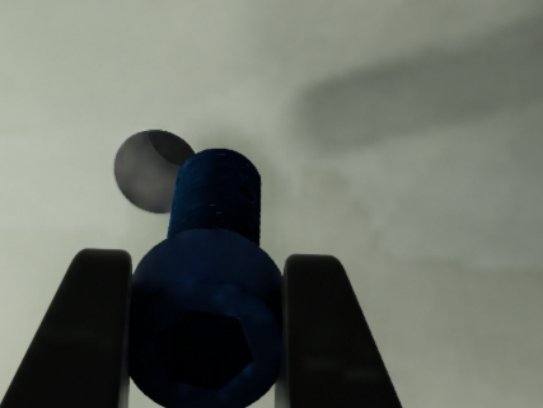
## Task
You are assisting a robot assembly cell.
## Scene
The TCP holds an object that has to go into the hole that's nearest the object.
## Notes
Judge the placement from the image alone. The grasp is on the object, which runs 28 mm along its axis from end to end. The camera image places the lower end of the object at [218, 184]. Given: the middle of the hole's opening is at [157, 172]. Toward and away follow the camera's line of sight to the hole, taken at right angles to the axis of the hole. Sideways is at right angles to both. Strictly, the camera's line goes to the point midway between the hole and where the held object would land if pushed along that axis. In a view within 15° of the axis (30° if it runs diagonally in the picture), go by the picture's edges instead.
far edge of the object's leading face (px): [197, 217]
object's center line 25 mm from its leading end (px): [205, 326]
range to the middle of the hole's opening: 14.0 cm
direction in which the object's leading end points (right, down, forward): [0.01, -0.41, 0.91]
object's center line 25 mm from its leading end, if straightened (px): [156, 298]
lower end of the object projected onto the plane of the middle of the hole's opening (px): [236, 151]
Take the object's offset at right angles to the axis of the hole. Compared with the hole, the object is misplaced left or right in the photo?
Right
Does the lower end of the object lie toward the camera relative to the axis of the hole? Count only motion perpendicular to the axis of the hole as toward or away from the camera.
yes
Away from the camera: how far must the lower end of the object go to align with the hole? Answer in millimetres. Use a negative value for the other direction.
6.6
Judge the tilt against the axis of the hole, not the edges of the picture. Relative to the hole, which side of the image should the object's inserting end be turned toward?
Right
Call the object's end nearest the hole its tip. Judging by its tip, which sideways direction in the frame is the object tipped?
Left
